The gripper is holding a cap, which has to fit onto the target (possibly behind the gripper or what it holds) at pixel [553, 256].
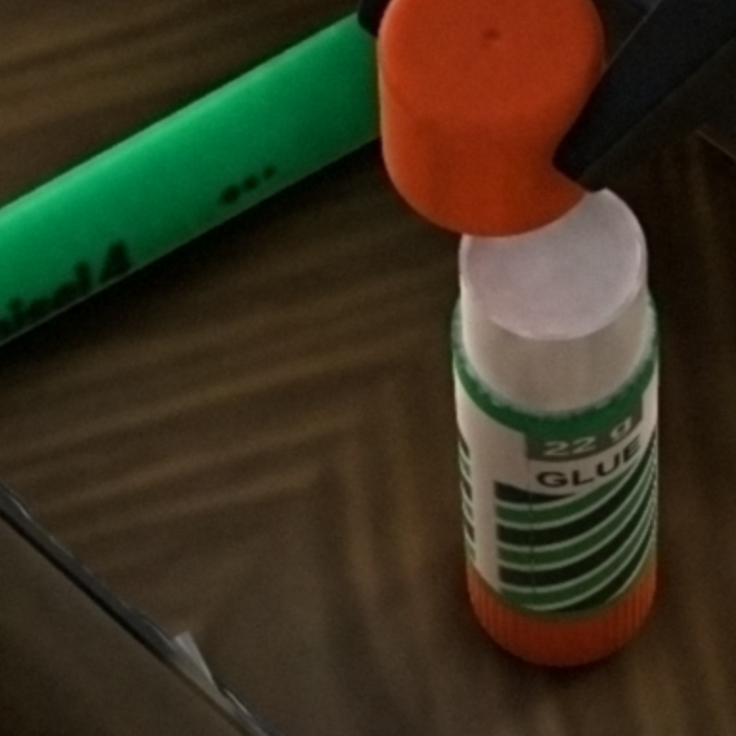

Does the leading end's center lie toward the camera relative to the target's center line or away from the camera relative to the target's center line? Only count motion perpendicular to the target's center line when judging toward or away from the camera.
toward

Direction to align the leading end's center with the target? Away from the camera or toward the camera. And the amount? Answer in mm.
away, 3 mm

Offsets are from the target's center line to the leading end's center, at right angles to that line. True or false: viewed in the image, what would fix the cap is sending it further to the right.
True

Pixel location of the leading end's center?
[493, 140]

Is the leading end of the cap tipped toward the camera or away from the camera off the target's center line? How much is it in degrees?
0 degrees

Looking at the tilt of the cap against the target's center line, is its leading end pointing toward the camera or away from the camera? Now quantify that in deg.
0 degrees

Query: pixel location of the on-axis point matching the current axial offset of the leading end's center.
[549, 118]

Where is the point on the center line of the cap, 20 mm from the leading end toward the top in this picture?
[491, 52]

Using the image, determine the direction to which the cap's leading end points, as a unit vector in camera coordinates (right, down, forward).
[0.01, 0.48, 0.88]

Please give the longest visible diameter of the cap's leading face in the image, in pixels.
223 px

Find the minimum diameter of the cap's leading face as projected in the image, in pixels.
193 px

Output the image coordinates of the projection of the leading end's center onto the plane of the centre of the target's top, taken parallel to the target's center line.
[500, 277]

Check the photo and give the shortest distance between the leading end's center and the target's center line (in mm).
7 mm
